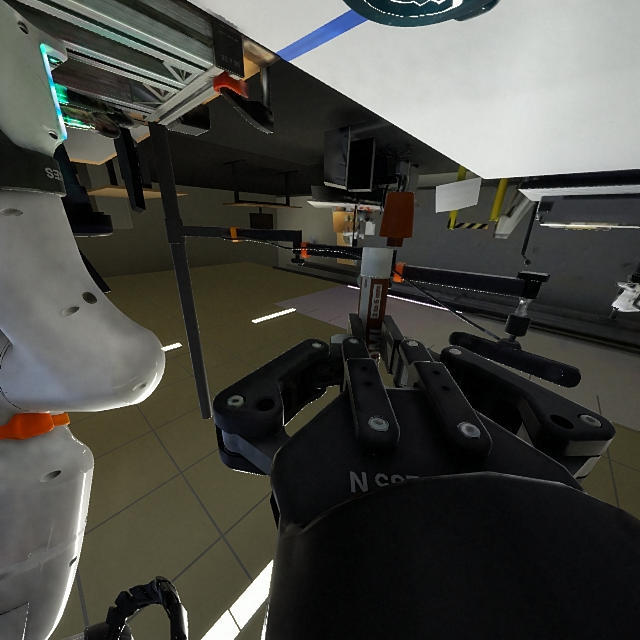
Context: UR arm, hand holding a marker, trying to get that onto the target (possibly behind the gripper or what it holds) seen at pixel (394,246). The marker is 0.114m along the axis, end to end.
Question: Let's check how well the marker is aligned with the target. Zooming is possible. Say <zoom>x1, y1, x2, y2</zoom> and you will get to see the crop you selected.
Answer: <zoom>320, 230, 420, 330</zoom>
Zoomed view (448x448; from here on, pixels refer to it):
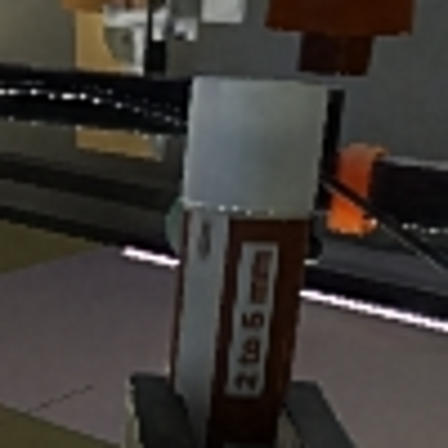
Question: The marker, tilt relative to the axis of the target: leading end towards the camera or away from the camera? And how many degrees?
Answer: Away, 6 deg
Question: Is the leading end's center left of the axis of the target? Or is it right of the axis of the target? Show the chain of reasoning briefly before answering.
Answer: Leading end at (260, 79), target at (332, 72)
Gap along the axis ≈ 1.4 mm
Pushed straight on, it lands at (261, 68)
Its miss has a component of 70.6 px left
Scale that way ≈ 7.8 px/mm
Offset = 70.6 / 7.8 = 9.1 mm
So: Left
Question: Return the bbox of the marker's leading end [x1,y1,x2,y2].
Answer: [192, 76, 329, 83]
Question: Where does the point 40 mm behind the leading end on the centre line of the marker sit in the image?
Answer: (228, 370)
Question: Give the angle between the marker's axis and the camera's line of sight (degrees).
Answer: 90 deg
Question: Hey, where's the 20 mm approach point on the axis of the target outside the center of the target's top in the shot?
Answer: (313, 223)
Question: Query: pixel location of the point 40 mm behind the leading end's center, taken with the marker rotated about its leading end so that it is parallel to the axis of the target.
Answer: (231, 363)
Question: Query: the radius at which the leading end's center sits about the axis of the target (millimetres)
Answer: 9.1 mm
